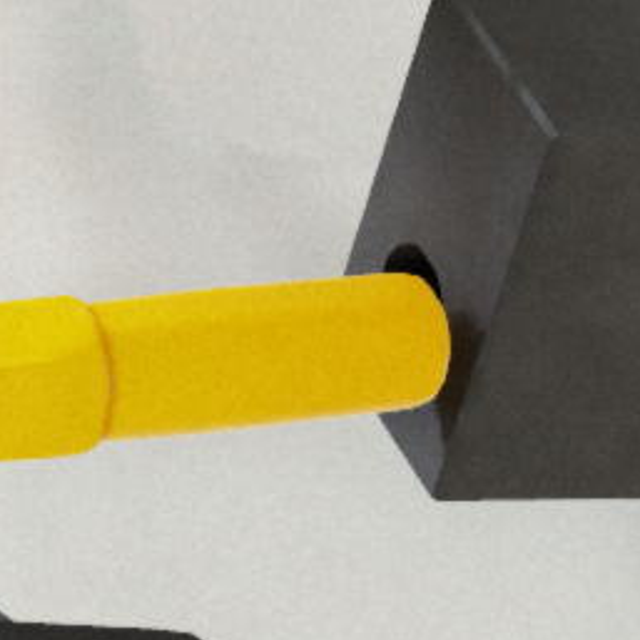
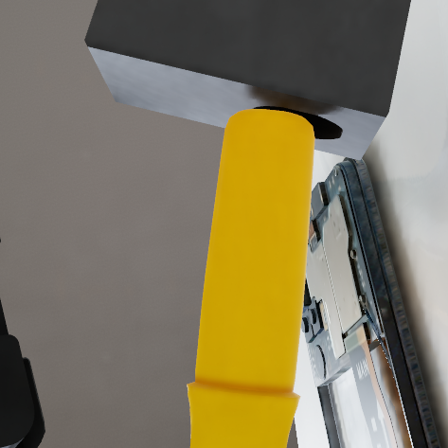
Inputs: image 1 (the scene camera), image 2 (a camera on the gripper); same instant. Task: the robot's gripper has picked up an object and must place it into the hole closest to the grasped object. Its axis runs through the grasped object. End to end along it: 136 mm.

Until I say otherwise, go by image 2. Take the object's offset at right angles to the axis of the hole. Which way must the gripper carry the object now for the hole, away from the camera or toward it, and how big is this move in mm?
Away from the camera, 7 mm.

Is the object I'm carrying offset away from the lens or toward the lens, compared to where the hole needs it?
It's offset toward the lens.

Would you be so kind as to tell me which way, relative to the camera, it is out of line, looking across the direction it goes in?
Toward the camera

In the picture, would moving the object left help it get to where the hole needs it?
No

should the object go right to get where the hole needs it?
yes

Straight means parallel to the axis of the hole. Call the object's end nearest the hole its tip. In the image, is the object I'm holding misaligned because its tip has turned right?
No

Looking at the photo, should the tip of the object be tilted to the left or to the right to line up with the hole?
To the right.

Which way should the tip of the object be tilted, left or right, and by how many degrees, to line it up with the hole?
Right, 8 degrees
